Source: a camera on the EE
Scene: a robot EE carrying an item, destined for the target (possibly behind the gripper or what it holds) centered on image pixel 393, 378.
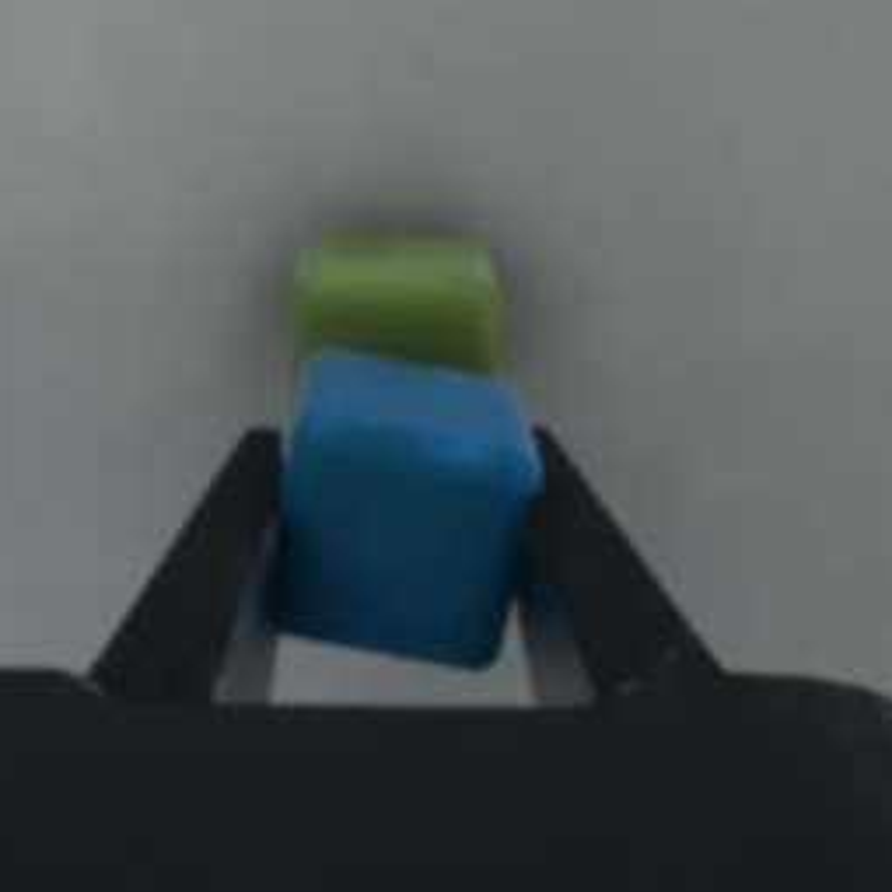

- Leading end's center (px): [395, 456]
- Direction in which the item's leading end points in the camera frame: [0.08, -0.24, 0.97]
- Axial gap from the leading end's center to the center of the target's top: 10.6 mm
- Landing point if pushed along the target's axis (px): [393, 425]
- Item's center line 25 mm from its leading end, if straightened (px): [399, 548]

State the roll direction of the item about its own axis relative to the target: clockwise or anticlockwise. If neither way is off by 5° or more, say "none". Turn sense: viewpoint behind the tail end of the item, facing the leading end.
Clockwise

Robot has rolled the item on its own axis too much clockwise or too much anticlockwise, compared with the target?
clockwise

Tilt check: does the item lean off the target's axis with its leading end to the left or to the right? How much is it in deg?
0°

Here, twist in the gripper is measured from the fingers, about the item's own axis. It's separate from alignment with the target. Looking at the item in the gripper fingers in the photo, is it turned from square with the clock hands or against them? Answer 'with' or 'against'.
with

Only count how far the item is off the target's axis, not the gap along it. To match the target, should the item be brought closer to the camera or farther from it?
Closer

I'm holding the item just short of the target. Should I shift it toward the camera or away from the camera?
I should shift it toward the camera.
